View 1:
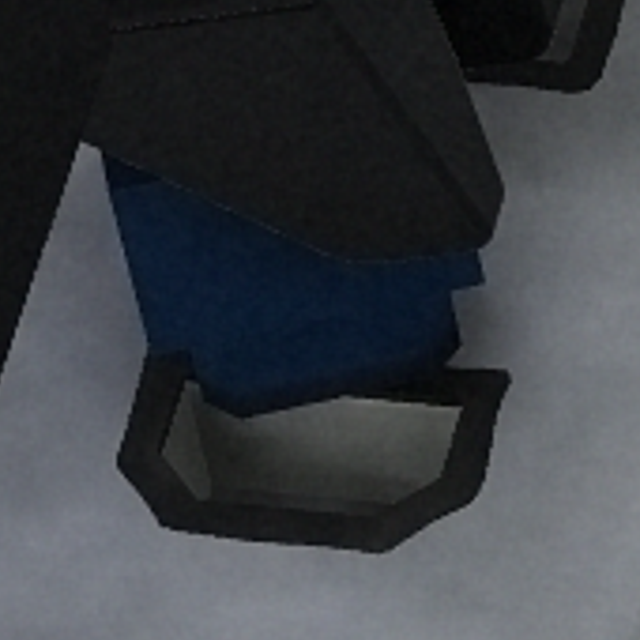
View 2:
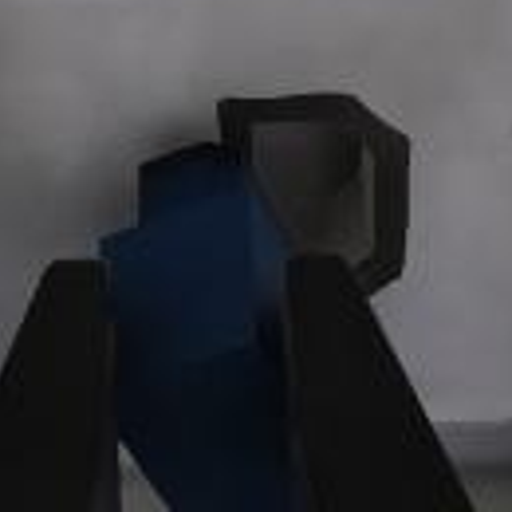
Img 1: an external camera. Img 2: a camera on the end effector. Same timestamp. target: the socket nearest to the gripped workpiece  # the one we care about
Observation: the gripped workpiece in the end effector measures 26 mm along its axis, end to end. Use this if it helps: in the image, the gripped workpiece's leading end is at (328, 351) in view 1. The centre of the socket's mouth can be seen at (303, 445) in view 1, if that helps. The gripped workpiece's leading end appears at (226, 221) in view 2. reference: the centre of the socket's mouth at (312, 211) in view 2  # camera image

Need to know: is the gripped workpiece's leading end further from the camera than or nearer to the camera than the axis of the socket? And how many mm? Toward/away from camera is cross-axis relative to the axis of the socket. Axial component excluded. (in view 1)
6.5 mm further
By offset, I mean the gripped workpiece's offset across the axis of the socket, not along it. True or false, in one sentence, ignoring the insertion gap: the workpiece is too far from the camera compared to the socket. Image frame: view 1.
True, it is too far from the camera.
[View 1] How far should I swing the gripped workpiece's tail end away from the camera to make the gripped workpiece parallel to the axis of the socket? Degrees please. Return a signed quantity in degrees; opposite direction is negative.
1
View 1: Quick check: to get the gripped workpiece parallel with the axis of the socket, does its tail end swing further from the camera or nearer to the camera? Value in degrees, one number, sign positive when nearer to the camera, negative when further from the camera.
-1
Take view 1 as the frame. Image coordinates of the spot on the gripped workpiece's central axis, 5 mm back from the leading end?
(316, 300)
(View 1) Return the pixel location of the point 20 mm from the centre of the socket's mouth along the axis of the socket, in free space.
(253, 238)
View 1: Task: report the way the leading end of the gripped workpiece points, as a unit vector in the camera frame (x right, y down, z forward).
[0.11, 0.65, 0.75]
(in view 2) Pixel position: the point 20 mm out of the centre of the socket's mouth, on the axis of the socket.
(331, 394)
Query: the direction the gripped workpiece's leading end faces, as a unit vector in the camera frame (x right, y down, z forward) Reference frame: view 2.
[-0.01, -0.52, 0.86]
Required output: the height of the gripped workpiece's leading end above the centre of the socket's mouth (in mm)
0.8
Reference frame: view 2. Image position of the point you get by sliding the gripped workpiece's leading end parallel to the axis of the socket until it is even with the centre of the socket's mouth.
(226, 214)
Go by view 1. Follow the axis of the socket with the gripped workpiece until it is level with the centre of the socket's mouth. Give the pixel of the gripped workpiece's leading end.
(329, 359)
